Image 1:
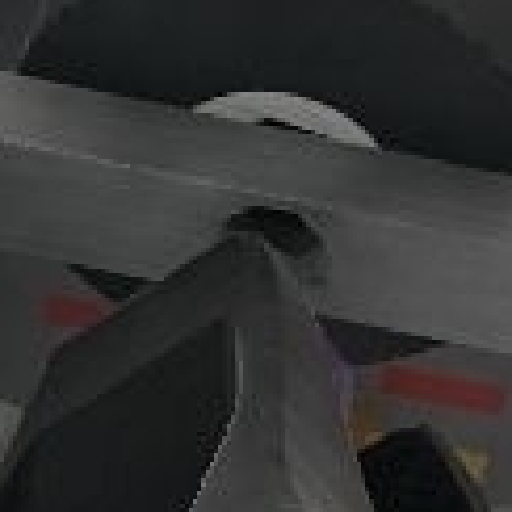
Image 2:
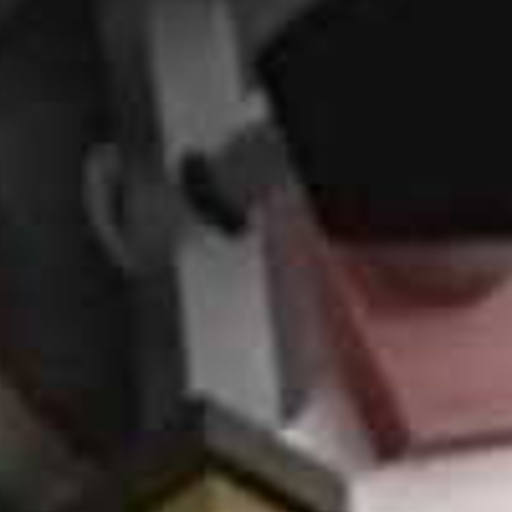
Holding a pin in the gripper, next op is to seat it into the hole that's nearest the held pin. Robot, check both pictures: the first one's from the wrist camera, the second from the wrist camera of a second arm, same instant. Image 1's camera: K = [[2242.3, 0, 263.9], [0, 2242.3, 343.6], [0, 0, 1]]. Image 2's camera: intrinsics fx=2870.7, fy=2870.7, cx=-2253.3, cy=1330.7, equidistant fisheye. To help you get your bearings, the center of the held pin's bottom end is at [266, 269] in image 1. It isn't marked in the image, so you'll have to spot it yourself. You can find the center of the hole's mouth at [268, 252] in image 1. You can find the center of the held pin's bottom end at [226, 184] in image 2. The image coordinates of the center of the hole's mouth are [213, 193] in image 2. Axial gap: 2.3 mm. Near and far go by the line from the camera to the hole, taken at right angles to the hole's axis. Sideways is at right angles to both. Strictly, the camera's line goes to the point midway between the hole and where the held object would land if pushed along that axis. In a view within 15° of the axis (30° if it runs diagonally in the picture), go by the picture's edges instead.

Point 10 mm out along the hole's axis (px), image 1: [249, 334]
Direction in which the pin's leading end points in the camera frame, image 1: [0.09, -0.66, 0.75]
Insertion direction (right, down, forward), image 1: [0.17, -0.74, 0.66]
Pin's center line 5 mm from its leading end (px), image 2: [256, 166]
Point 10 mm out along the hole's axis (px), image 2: [264, 147]
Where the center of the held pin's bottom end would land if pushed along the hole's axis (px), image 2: [215, 195]
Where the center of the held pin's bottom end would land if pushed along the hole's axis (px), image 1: [270, 251]
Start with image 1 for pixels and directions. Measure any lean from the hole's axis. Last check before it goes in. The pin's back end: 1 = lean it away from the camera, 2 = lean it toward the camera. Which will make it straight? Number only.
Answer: 1
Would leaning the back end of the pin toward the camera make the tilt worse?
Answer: Yes
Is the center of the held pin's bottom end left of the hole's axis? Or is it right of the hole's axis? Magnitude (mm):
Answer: Right, 0.1 mm
